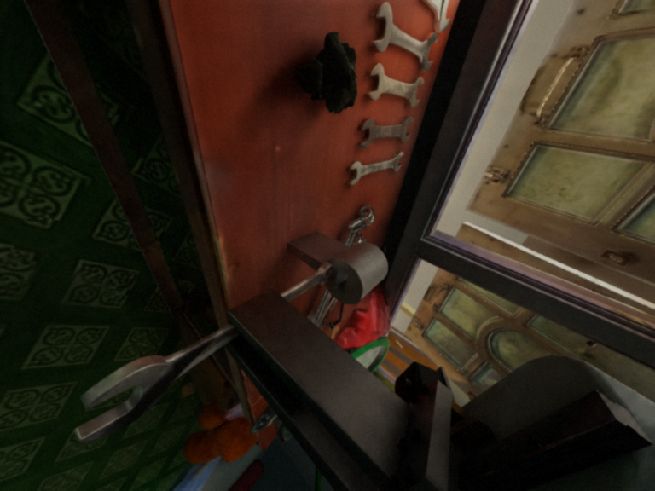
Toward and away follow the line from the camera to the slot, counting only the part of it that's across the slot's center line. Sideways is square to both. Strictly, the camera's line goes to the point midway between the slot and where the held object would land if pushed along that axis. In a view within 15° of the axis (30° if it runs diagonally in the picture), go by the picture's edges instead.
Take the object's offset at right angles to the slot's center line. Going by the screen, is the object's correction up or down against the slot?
The correction is down on the screen.
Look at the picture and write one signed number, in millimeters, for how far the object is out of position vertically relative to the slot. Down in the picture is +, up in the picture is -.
-14.2 mm
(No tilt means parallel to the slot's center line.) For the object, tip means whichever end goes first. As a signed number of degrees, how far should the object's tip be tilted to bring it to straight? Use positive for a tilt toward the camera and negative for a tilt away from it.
+13°
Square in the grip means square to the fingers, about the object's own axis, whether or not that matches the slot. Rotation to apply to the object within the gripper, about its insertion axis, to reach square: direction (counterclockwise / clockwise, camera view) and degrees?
clockwise, 8°
